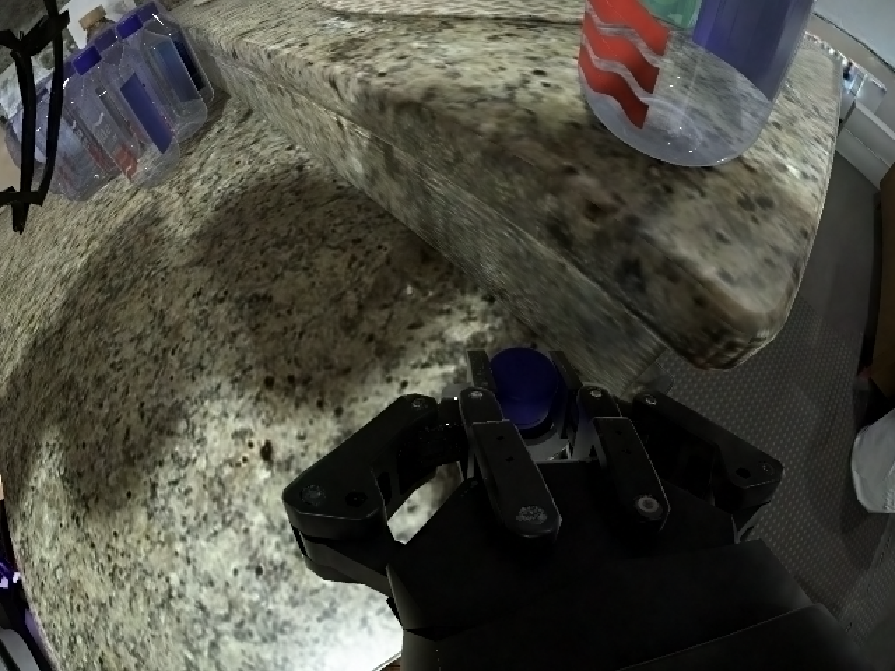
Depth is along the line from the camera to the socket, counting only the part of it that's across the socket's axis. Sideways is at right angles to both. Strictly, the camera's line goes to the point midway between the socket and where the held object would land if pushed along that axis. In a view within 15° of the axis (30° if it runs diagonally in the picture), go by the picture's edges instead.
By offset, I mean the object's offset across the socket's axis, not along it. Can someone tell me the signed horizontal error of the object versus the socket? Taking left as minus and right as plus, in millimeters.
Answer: -5.4 mm
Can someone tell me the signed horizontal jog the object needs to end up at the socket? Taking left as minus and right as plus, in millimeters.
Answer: +5.4 mm
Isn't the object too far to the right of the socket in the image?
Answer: No
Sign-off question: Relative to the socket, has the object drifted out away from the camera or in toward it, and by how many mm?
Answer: In toward the camera, 3.9 mm
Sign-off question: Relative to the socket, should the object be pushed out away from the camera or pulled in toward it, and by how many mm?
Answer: Out away from the camera, 3.9 mm
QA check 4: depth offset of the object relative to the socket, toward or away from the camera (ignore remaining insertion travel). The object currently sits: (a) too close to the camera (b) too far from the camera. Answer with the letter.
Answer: a
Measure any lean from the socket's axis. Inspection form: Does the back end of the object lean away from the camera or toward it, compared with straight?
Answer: The back end leans 19.0° away from the camera.
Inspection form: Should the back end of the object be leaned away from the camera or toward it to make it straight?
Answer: The back end should be leaned 19.0° toward the camera.
